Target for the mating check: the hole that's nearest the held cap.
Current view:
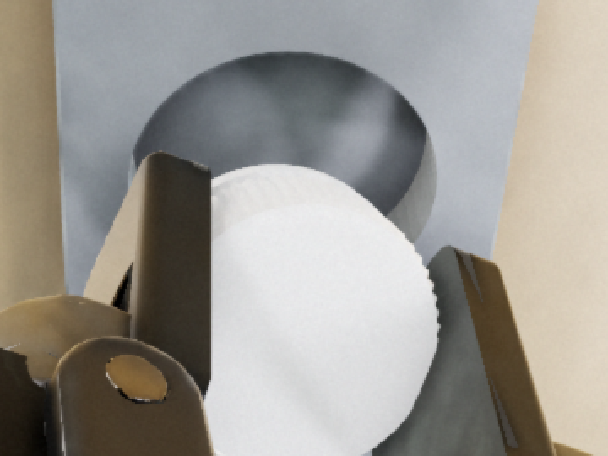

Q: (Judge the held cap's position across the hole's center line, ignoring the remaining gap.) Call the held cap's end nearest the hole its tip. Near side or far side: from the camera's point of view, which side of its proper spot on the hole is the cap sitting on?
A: Far side

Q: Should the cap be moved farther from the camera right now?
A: No

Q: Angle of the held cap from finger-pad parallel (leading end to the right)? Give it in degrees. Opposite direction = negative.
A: 0

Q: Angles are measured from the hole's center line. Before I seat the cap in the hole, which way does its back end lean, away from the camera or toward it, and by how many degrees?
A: Toward the camera, by 22 degrees.

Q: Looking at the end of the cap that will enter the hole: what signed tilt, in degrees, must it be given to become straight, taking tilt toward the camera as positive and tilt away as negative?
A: 22°

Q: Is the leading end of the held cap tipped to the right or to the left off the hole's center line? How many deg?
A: 11 degrees left
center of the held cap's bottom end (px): (270, 298)
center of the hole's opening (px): (282, 188)
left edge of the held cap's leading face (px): (135, 314)
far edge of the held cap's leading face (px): (289, 424)
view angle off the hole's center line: 34 degrees
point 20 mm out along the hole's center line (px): (291, 292)
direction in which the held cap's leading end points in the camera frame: [-0.15, -0.21, 0.97]
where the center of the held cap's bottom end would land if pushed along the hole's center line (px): (266, 237)
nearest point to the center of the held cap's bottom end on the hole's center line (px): (287, 246)
